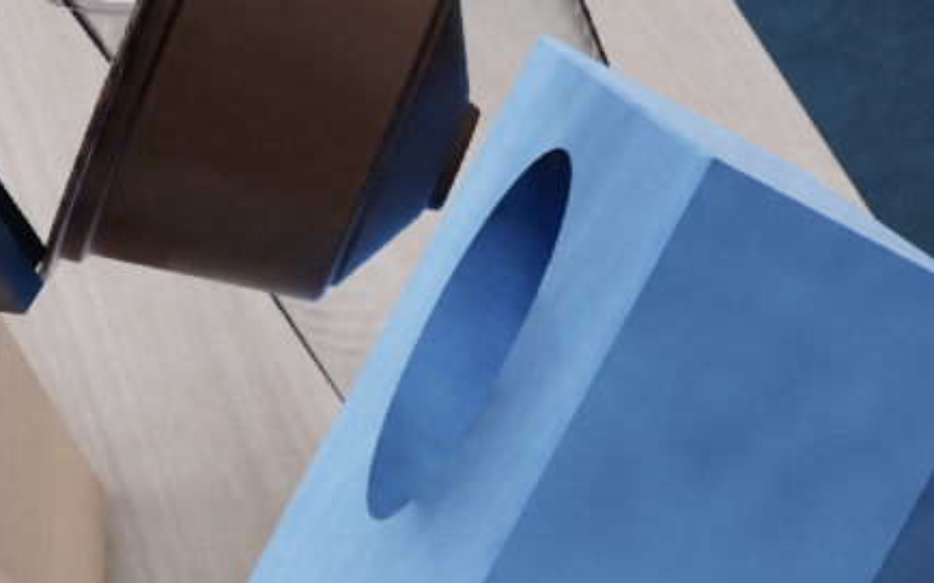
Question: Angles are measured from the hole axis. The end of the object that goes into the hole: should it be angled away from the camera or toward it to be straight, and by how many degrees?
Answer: Away from the camera, 10°
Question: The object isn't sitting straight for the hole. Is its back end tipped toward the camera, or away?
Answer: Away
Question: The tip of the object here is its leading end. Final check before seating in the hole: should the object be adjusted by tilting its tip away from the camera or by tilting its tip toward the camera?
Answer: It should be adjusted by tilting its tip 10° away from the camera.
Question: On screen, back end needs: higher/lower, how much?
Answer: Higher, 5°
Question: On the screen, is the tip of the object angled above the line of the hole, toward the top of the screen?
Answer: Yes
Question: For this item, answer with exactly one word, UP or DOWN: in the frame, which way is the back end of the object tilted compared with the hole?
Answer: DOWN
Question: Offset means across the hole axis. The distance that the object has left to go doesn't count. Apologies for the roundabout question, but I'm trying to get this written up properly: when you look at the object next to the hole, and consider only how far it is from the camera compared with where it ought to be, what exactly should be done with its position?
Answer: Move it farther from the camera
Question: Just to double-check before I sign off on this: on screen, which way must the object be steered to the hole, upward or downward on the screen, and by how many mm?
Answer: Downward, 15.7 mm
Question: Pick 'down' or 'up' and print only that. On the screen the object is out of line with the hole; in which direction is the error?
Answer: up
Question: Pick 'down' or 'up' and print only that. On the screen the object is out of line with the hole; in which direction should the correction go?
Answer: down
